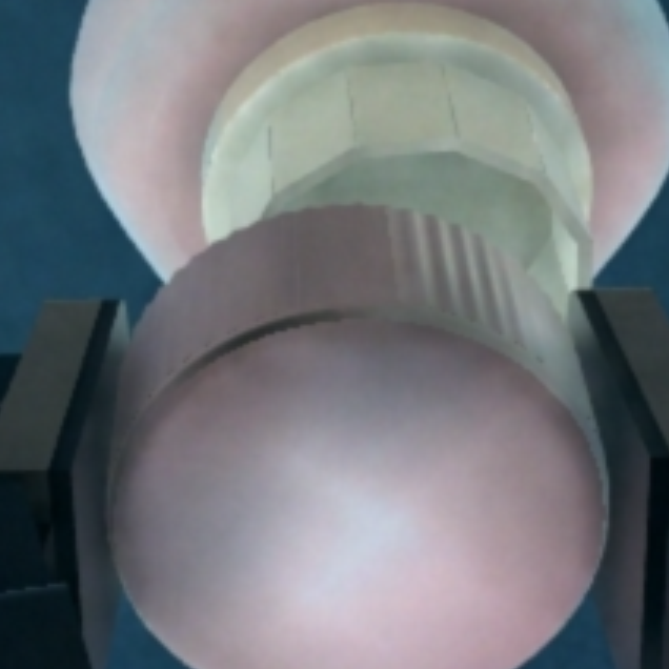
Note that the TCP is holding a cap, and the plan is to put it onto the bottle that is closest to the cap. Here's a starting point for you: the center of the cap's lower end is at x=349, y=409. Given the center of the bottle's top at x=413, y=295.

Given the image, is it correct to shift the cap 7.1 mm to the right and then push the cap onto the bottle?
No. Tilt the cap's back end 6 degrees further from the camera, pivoting on its leading end. Then make that move, and guide it straight on.

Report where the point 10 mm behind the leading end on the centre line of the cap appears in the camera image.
x=353, y=476

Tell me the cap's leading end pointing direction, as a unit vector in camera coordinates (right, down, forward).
[-0.02, -0.48, 0.88]

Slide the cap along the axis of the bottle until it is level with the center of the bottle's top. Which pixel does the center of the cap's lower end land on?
x=338, y=307

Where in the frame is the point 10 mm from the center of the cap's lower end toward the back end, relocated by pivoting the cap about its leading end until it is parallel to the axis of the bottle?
x=357, y=486
